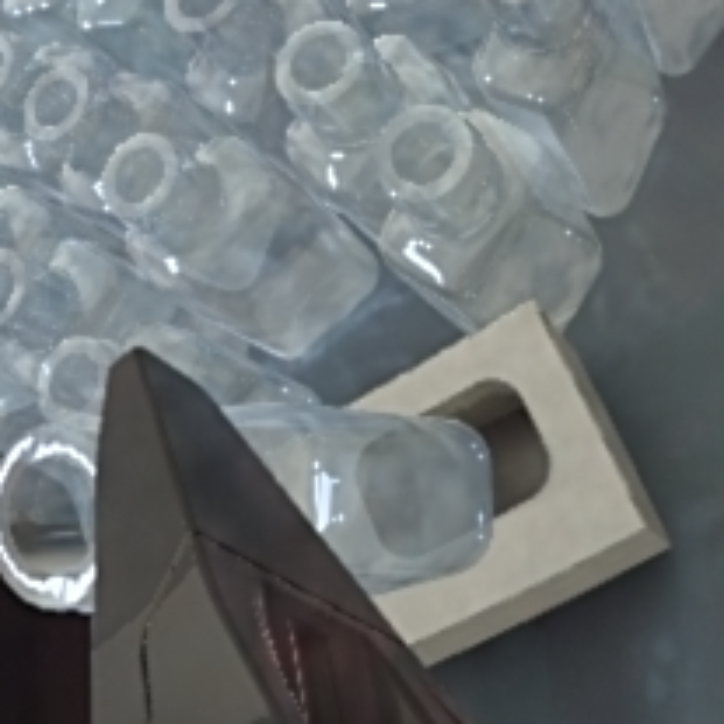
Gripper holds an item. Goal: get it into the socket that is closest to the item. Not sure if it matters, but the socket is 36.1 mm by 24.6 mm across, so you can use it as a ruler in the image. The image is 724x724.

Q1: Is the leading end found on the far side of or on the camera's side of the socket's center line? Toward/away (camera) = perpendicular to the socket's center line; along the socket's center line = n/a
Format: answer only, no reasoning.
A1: Camera's side

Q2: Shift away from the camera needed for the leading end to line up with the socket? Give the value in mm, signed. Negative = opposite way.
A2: 3.2

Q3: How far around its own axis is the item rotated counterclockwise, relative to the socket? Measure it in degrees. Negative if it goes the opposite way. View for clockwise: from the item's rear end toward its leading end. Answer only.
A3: -25.6

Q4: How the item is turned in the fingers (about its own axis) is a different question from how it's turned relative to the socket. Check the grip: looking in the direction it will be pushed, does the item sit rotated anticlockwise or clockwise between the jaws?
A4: It sits rotated clockwise between the jaws.

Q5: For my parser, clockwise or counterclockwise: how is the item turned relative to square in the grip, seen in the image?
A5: clockwise

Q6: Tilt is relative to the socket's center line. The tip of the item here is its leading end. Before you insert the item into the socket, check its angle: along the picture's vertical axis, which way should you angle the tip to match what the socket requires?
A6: Down

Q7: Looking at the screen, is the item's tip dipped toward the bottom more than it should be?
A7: No

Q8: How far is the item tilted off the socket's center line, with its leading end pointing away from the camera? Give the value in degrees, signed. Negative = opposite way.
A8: -0.1
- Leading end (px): (393, 498)
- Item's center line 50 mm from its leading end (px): (225, 509)
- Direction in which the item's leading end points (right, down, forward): [0.63, 0.10, 0.77]
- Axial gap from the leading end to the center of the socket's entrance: 30.3 mm
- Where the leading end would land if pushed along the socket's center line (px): (448, 517)
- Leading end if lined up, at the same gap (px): (395, 443)
